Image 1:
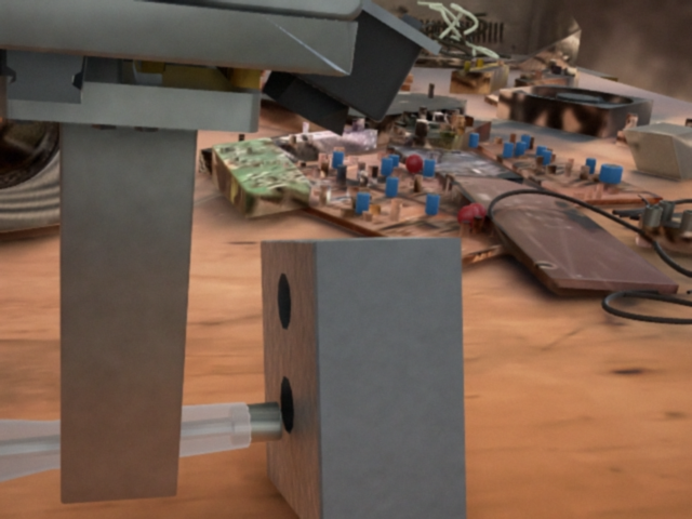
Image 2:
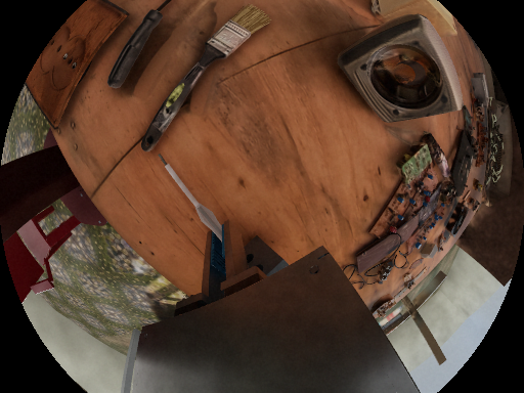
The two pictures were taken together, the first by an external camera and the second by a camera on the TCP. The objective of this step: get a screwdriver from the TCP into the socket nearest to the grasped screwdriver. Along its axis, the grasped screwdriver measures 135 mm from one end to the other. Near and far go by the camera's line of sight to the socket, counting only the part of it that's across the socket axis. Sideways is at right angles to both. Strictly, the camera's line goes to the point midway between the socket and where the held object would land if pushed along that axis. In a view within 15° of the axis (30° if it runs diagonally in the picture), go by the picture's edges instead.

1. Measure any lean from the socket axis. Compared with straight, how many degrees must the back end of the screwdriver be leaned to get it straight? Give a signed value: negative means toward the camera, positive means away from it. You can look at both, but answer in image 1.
-2°

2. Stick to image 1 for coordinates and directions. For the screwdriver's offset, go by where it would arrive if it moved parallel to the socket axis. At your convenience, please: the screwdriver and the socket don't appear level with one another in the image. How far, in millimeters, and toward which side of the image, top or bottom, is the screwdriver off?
Toward the bottom, 3.5 mm

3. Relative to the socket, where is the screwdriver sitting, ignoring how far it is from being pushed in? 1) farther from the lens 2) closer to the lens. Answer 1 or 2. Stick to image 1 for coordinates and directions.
2

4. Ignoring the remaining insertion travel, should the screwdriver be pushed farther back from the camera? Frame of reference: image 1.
Yes.

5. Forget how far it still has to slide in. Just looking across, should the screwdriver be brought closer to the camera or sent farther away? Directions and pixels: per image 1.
farther away
